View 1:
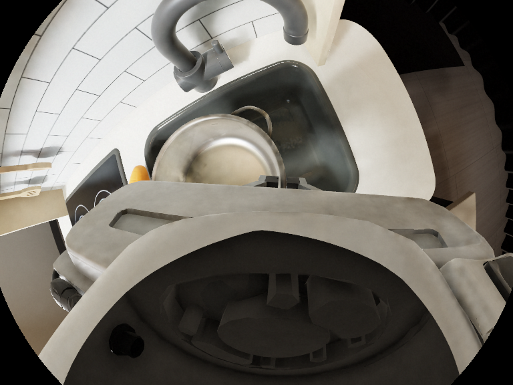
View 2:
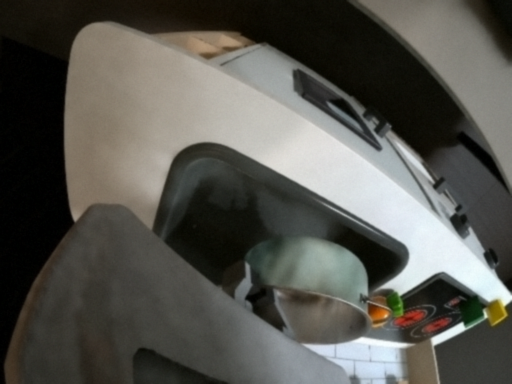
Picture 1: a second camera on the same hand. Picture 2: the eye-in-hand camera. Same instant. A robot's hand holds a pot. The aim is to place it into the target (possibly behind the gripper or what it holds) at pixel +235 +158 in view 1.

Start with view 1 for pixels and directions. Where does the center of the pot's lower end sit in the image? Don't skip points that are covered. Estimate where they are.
(226,186)

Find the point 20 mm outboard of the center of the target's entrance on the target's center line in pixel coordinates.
(230,157)

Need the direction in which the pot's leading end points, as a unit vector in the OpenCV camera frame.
[0.11, 0.01, 0.99]

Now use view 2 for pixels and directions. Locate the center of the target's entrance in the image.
(273,268)

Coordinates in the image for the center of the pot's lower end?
(305,270)

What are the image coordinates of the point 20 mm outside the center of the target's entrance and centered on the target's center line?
(272,286)

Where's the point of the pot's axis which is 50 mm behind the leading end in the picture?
(294,321)

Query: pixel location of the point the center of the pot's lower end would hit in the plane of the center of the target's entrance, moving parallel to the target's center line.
(305,262)

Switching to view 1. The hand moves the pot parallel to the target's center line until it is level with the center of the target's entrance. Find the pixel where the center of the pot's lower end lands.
(229,185)

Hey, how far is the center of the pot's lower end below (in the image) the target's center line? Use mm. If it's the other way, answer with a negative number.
30

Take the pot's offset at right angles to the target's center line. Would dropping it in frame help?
No

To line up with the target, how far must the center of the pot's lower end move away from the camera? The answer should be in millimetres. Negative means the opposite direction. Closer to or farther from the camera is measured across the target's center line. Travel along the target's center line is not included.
-11

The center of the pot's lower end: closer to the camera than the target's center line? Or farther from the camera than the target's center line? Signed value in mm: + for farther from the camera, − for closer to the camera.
11

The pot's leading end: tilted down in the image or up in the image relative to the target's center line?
down

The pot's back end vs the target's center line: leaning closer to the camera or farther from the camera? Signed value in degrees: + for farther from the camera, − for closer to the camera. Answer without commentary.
-4

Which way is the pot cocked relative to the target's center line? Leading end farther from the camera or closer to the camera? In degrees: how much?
farther, 4°

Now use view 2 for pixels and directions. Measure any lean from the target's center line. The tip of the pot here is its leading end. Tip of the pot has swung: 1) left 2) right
2

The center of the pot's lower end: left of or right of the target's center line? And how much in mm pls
right, 29 mm

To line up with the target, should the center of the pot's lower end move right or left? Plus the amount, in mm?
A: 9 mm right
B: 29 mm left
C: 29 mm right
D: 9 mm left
B
